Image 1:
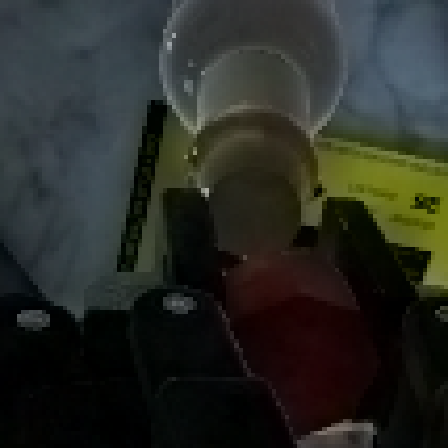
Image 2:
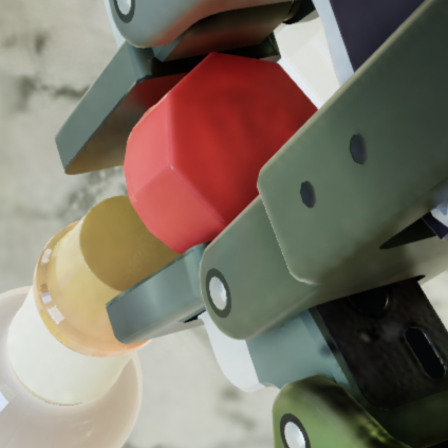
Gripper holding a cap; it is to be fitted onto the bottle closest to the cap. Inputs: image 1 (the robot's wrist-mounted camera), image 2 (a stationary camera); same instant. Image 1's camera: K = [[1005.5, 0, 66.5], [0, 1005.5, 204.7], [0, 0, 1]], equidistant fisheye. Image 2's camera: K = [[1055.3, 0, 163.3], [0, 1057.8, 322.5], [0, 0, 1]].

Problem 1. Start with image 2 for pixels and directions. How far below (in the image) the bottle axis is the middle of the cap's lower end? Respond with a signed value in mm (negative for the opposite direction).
+4
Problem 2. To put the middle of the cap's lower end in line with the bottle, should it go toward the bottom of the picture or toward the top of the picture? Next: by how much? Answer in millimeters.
4 mm up
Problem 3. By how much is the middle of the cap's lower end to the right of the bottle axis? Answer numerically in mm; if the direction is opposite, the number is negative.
+1
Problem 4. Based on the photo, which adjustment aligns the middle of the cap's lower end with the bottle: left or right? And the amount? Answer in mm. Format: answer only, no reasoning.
1 mm left
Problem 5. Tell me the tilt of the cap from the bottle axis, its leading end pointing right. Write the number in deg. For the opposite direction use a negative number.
-7.4
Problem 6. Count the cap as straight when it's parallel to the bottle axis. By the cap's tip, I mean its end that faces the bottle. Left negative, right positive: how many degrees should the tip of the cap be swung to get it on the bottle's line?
7.4°
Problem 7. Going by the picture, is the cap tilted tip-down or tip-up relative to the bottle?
tip-up
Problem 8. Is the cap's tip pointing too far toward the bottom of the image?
No
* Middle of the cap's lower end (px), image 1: [279, 320]
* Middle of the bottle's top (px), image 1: [252, 214]
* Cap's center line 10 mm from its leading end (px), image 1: [291, 354]
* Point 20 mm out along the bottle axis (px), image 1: [251, 270]
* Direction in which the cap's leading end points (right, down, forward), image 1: [0.01, -0.38, 0.92]
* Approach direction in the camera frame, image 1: [0.17, -0.44, 0.88]
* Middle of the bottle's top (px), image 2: [132, 243]
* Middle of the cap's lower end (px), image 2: [202, 177]
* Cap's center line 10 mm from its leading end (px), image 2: [235, 152]
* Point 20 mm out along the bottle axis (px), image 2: [165, 191]
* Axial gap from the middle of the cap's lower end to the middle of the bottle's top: 34 mm
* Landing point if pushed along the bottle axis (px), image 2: [140, 268]
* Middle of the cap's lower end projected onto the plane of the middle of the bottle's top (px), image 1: [277, 219]
